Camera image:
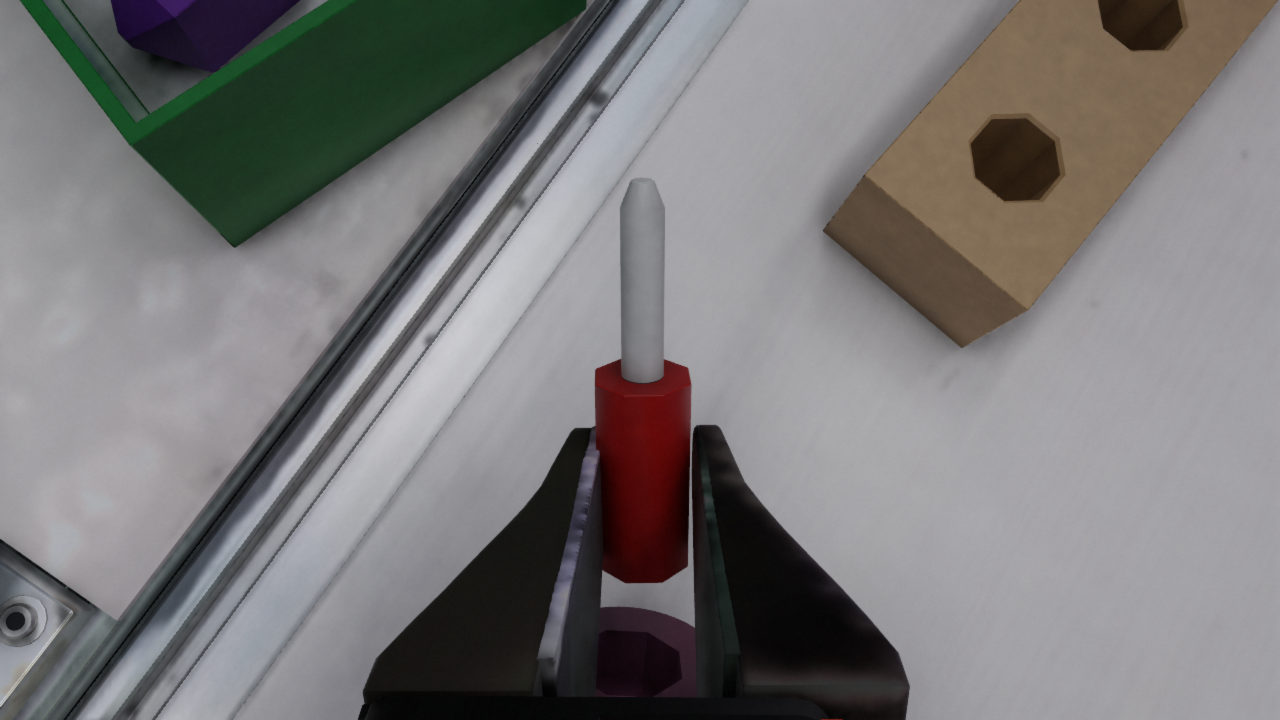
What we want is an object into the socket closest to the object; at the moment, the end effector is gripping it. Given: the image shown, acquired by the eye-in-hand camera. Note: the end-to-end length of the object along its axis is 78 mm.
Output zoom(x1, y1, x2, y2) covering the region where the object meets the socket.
zoom(250, 70, 900, 720)
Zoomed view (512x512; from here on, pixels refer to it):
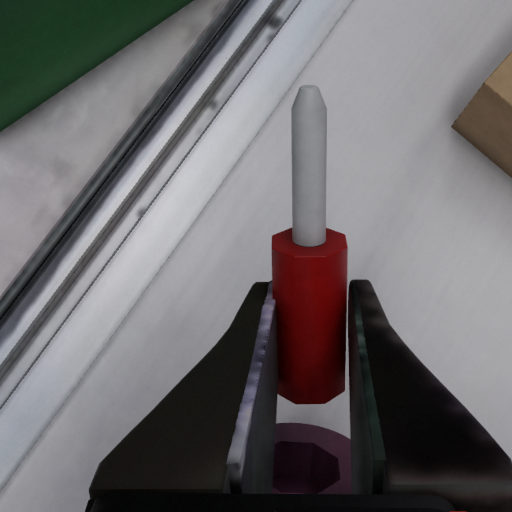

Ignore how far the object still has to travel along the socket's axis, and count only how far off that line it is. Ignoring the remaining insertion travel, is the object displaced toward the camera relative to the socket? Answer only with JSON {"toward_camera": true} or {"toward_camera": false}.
{"toward_camera": true}

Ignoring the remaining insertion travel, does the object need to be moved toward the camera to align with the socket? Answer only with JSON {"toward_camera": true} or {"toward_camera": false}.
{"toward_camera": false}

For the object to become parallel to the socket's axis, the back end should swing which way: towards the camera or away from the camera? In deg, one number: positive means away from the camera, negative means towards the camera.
4

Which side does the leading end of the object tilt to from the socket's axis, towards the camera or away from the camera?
away

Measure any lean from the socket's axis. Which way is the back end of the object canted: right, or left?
It's canted left.

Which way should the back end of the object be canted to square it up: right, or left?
It should be canted right.

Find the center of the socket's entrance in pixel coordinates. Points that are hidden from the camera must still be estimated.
[297, 466]

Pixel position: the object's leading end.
[309, 384]

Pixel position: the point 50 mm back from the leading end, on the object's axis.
[309, 204]

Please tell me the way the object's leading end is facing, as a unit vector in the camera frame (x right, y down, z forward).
[0.00, 0.92, 0.38]

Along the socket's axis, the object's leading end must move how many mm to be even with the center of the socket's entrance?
28.0 mm

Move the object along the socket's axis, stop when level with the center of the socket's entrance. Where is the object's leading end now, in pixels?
[300, 475]
